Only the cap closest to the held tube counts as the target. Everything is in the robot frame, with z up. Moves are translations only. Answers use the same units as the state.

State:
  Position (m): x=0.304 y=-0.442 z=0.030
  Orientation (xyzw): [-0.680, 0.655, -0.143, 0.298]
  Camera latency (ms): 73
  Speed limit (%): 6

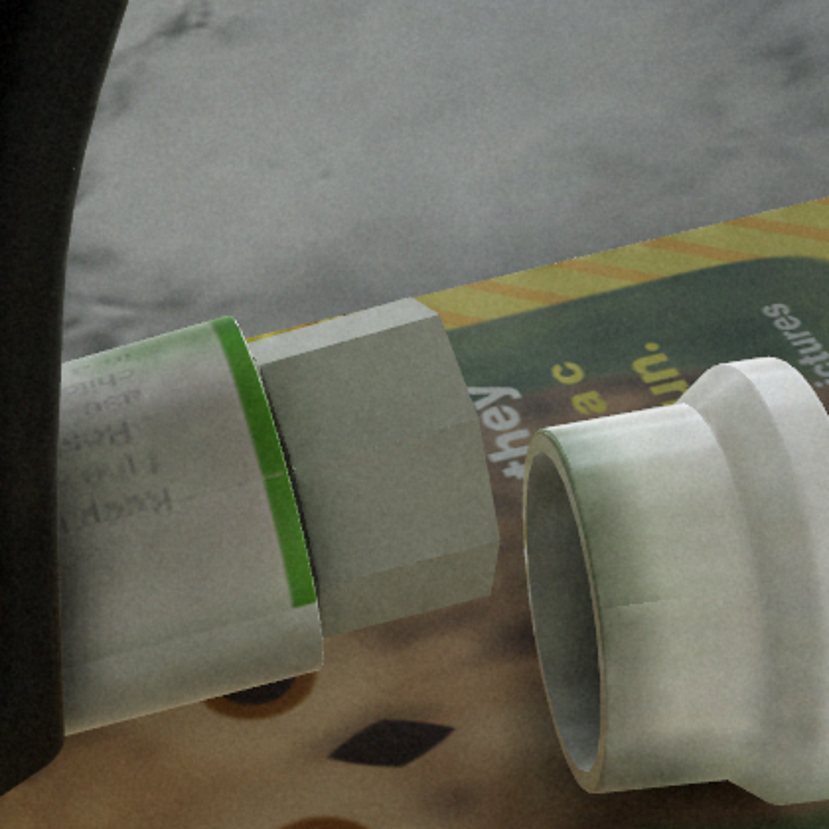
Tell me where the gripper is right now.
x=0.304 y=-0.442 z=0.030
